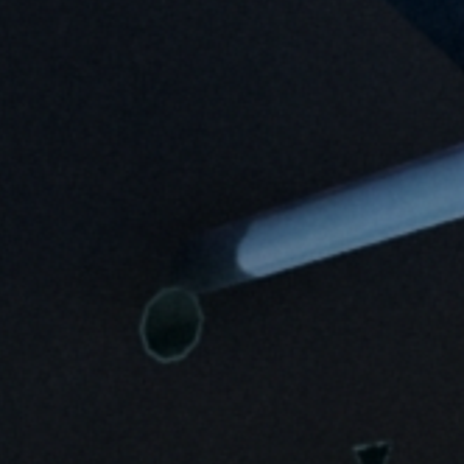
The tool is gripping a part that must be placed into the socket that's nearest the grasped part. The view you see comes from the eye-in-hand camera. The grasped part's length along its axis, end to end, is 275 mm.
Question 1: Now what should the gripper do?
Swing the part's back end 5° away from the camera, pivoting on its leading end. Shift the part 5.8 mm down in the image and 2.4 mm toward the camera. Then guide it straight in.
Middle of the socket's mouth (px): (172, 323)
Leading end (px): (196, 264)
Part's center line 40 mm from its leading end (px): (397, 200)
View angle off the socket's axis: 35°
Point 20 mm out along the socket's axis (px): (278, 291)
